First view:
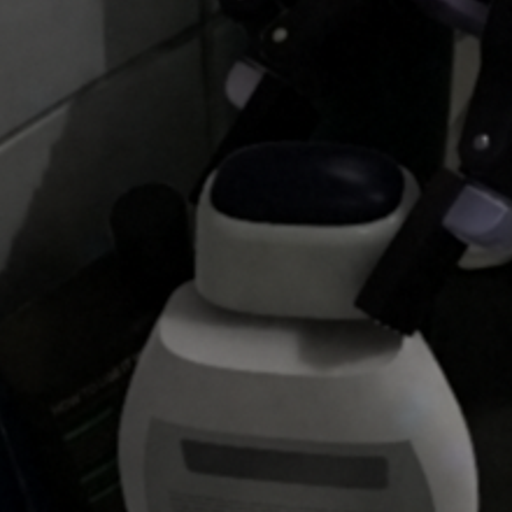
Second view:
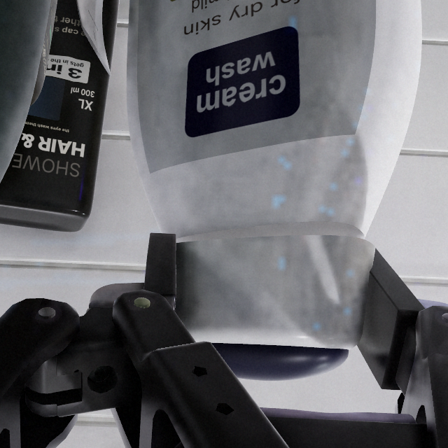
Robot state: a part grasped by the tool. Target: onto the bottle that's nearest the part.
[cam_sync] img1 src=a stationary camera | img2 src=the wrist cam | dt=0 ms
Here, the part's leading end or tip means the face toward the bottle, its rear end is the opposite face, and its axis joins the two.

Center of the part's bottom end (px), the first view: x=315, y=267
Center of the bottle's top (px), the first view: x=282, y=321
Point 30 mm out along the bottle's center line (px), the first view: x=276, y=226
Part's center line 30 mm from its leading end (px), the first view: x=305, y=175
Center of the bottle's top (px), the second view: x=261, y=242
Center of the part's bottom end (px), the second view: x=261, y=248
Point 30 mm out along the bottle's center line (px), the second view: x=262, y=344
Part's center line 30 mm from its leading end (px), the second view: x=260, y=361
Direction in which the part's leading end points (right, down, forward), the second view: [0.05, -0.97, 0.26]
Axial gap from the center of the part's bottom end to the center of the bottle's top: 5.9 mm
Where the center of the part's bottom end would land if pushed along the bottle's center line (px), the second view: x=261, y=228
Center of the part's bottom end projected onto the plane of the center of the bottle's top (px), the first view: x=316, y=284
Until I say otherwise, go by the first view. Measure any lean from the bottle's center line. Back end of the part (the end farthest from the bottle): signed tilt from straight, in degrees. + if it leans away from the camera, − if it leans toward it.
-3°
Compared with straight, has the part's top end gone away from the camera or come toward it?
Toward
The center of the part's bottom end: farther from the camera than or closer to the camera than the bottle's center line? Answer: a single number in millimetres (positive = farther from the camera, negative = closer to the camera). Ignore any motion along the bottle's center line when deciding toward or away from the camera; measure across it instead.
11.9
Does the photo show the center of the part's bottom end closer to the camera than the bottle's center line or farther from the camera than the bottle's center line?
Farther
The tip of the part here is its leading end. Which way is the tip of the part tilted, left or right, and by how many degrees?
Right, 4 degrees
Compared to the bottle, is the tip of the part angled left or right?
Right.
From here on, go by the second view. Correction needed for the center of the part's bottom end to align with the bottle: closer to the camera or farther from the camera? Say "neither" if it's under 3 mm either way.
Farther
